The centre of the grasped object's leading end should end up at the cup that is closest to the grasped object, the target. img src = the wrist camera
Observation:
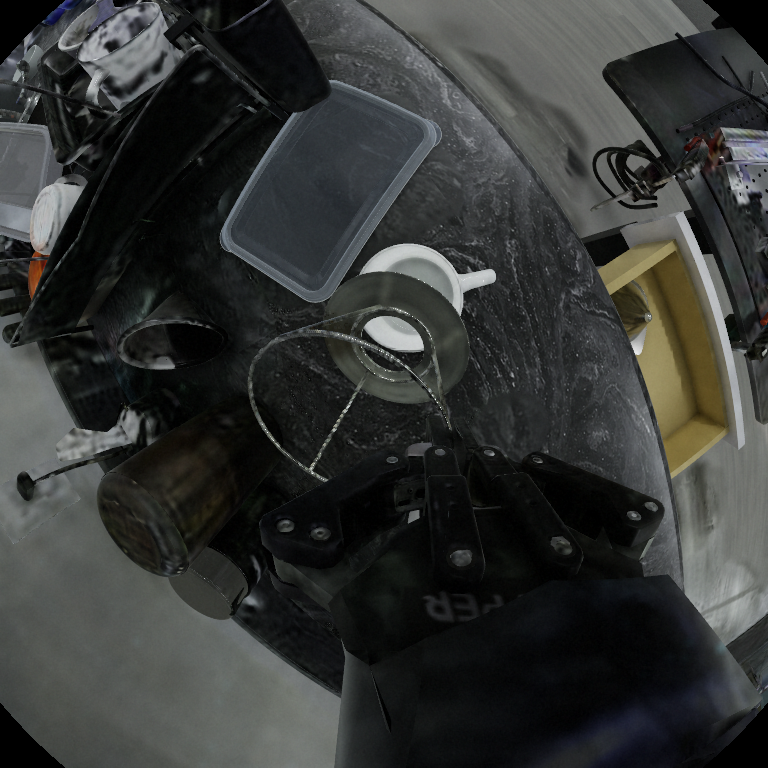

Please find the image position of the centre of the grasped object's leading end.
(392, 344)
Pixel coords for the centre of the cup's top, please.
(407, 298)
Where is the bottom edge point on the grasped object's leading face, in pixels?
(400, 402)
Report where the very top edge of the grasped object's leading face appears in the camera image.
(381, 271)
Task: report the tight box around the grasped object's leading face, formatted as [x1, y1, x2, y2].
[323, 271, 469, 403]
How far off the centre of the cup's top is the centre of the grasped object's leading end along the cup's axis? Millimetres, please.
Can't tell exactly from nearly end-on: probably 13 to 38 mm. A side view would help.
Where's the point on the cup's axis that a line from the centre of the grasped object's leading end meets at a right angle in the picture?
(404, 299)
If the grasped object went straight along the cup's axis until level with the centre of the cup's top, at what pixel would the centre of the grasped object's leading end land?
(396, 338)
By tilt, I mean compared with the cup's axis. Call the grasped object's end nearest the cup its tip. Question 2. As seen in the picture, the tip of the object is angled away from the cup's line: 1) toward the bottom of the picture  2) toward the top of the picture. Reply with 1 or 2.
2
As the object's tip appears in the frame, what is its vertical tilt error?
Tip tilted up
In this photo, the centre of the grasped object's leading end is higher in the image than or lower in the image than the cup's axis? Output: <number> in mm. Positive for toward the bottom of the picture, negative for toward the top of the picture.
28.9
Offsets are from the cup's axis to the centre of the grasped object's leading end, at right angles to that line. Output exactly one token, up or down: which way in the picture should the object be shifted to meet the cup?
up
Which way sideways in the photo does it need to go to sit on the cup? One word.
right
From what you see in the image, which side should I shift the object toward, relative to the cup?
The right
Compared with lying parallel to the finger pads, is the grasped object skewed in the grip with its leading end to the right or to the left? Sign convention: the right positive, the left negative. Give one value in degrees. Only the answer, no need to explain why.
18
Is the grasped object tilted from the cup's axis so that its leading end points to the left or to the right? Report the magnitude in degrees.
right, 12°
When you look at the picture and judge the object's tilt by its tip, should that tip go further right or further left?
The tip should go further left.
